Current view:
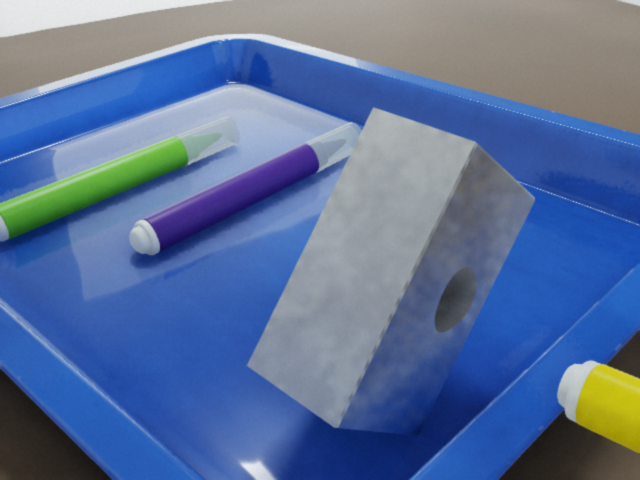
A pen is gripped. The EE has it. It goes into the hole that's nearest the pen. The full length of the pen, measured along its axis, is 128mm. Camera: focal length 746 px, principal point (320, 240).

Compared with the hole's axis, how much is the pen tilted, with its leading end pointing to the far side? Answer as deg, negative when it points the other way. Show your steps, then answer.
If it were straight, the pen would be seen about 74° from end-on
It's seen about 68° from end-on
Its back end leans 74 - 68 = 6° to the near side, so its leading end points to the far side
=> +6
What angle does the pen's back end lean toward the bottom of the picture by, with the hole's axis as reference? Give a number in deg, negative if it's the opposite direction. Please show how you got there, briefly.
Leading end at (566, 382)
10 mm back along its center line: (605, 399)
If it were straight, that would be at (605, 403)
The difference has a component of 2.9 px toward the top of the picture
At about 4.24 px/mm, that's 2.9 / 4.24 = 0.7 mm
Its back end leans asin(0.7 / 10) = 4° that way, so its leading end points toward the bottom of the picture
=> -4
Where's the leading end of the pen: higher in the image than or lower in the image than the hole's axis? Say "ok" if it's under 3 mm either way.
lower
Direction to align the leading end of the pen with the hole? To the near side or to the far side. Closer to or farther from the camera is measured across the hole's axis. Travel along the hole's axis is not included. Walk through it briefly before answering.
Leading end at (566, 382), hole at (456, 300)
Gap along the axis ≈ 37.7 mm
Pushed straight in, it lands at (441, 317)
Its miss has a component of 5.4 px to the near side
Scale that way ≈ 1.6 px/mm
Offset = 5.4 / 1.6 = 3.4 mm
=> far side
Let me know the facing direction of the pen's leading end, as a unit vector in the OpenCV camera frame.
[-0.69, -0.27, 0.68]
